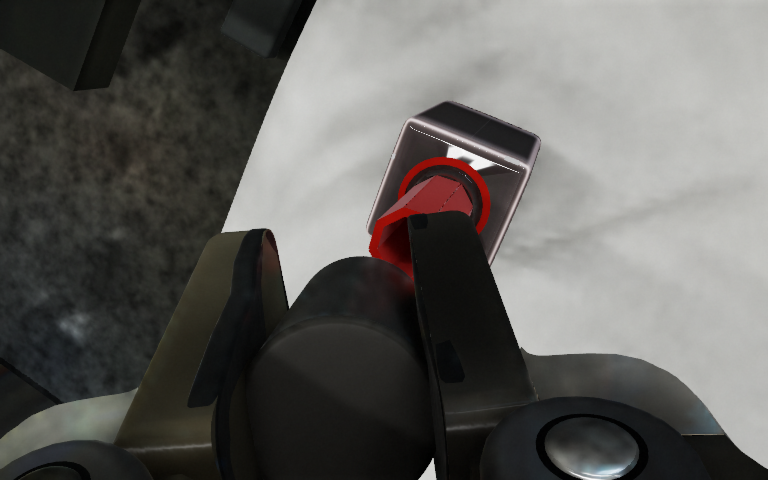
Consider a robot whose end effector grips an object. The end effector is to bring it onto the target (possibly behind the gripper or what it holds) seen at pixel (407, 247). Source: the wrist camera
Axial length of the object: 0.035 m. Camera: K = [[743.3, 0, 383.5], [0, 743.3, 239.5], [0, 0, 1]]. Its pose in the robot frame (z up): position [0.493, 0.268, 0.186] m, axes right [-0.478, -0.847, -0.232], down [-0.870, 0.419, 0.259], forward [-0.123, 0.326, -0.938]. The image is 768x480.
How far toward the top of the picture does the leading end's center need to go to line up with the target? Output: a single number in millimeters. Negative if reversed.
3.4

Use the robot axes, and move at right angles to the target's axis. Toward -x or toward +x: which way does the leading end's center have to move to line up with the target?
+x

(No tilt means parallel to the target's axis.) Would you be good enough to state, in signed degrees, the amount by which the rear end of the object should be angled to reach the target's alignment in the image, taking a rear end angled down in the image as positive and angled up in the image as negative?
+8.8°

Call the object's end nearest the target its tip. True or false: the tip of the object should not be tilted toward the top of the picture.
False

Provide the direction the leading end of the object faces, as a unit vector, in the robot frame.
[-0.03, 0.25, -0.97]

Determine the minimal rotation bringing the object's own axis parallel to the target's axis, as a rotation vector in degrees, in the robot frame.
[-15, -2, 0]
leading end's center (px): (361, 321)
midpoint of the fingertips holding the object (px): (349, 298)
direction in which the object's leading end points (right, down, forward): [0.02, -0.12, 0.99]
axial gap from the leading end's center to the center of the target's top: 22.8 mm
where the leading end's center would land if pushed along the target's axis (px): (399, 268)
